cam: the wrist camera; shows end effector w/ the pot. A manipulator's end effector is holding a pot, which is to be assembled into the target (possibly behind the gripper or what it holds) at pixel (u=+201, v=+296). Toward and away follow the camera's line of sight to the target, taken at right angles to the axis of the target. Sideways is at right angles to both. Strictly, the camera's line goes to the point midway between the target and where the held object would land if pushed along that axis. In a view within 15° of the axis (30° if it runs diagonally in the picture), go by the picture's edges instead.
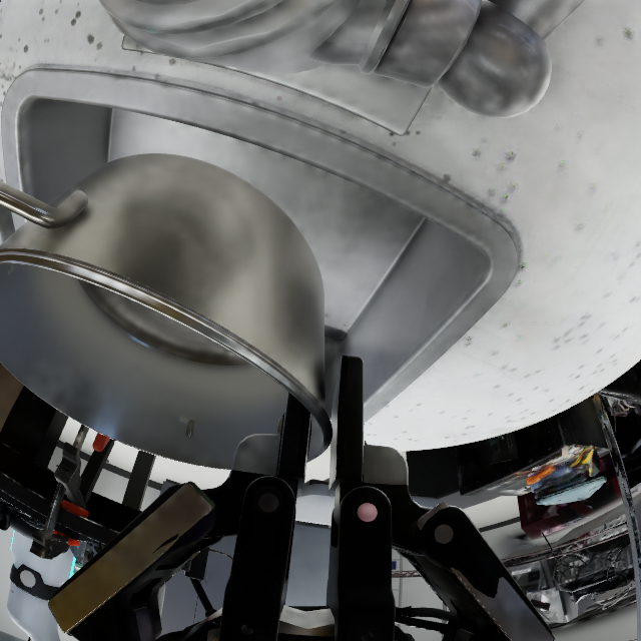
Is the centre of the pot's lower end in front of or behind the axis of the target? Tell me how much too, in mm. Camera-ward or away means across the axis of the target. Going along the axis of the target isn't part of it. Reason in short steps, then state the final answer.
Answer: Leading end at [185, 276], target at [201, 296]
Gap along the axis ≈ 9.3 mm
Pushed straight in, it lands at [193, 263]
Its miss has a component of 25.5 px toward the viewer
Scale that way ≈ 1.51 px/mm
Offset = 25.5 / 1.51 = 16.9 mm
Answer: 16.9 mm in front
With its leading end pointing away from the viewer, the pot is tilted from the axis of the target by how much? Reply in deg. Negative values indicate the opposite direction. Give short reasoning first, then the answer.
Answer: If it were straight, the pot would be seen about 46° from end-on
It's seen about 50° from end-on
Its rear end leans 50 - 46 = 4° away from the viewer, so its leading end points toward the viewer
Answer: -4
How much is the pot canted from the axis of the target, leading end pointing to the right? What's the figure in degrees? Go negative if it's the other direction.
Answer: -3
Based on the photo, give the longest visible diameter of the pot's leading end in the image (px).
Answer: 237
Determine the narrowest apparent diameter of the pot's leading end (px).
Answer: 169
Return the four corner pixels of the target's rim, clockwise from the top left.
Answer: [16, 95], [504, 260], [343, 422], [54, 323]
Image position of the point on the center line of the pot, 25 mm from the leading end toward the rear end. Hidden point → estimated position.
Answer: [163, 321]
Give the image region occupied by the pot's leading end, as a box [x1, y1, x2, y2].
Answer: [84, 162, 308, 347]
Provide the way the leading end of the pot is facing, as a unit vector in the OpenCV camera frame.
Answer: [0.08, -0.77, 0.64]
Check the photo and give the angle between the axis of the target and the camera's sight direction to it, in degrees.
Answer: 48
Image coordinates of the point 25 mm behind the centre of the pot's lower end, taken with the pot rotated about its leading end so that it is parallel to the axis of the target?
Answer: [161, 318]
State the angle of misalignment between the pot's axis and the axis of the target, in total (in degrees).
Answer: 5
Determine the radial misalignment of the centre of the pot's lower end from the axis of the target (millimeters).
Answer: 19.9
